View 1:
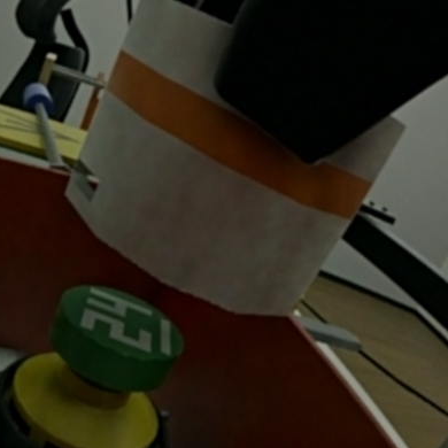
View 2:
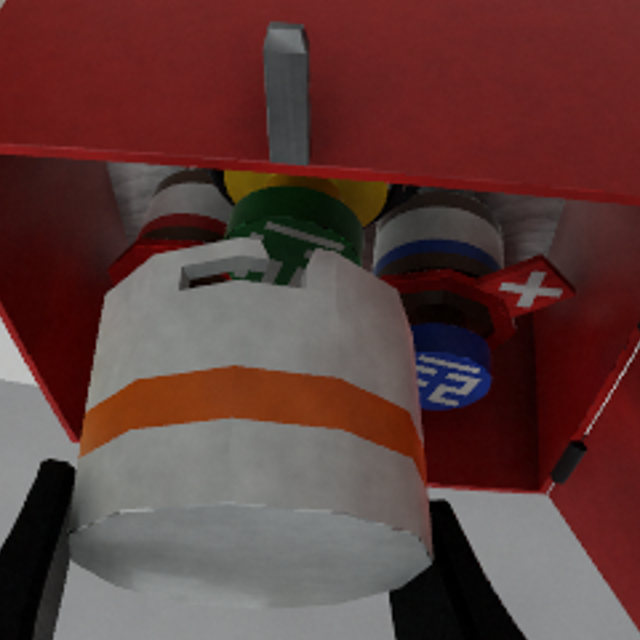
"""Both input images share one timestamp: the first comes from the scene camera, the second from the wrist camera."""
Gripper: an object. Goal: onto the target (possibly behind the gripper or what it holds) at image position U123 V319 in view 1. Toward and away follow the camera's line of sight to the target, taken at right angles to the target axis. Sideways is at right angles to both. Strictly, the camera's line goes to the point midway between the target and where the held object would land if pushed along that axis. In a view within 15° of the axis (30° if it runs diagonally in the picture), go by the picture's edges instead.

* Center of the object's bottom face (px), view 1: x=189, y=230
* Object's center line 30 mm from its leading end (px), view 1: x=244, y=121
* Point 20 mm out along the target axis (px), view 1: x=154, y=249
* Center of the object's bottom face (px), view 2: x=255, y=338
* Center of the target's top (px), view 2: x=290, y=265
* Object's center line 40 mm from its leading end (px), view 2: x=249, y=524
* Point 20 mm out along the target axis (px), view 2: x=277, y=337
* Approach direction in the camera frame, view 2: [0.13, -0.74, 0.66]
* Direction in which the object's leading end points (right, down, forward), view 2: [-0.01, -0.75, 0.66]
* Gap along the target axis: 0.0260 m
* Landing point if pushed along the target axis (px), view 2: x=274, y=241
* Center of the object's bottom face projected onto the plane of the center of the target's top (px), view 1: x=148, y=319

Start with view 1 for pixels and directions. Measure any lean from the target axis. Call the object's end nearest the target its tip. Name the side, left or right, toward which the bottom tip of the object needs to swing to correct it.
right

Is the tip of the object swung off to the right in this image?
No.

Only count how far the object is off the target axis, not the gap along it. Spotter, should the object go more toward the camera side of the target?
Yes

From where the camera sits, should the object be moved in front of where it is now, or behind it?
in front

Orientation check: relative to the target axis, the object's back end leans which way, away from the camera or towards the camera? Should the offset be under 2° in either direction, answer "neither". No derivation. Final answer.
Towards

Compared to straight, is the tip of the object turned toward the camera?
No

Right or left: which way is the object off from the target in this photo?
It's off to the right.

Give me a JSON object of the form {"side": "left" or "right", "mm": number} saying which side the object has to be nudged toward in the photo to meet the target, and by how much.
{"side": "left", "mm": 5.7}

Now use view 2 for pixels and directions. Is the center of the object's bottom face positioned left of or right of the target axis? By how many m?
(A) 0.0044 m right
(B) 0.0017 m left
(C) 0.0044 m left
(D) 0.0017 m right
C
